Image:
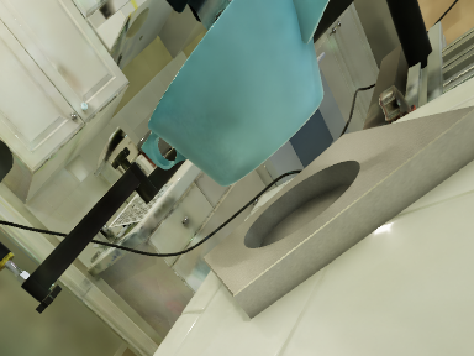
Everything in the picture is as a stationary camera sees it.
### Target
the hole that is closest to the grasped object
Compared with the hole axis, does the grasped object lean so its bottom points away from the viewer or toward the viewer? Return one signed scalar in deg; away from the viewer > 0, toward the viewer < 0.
-2
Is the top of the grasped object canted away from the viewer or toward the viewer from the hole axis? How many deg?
Away, 2 deg
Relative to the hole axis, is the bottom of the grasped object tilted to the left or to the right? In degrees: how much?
0 deg
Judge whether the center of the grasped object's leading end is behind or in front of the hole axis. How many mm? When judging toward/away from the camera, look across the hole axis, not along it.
Can't tell exactly from this view: somewhere between 6.0 mm in front and 5.0 mm behind. A closer look or another angle would help.
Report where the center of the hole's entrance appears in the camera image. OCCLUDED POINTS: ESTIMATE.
(294, 206)
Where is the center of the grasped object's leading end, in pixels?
(268, 147)
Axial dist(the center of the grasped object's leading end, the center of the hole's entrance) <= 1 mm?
No
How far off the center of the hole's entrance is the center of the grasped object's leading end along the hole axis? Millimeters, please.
44.0 mm
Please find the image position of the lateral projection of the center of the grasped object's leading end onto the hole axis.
(262, 153)
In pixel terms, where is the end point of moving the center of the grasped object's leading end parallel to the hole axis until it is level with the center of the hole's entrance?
(299, 201)
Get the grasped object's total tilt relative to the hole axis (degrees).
2 deg
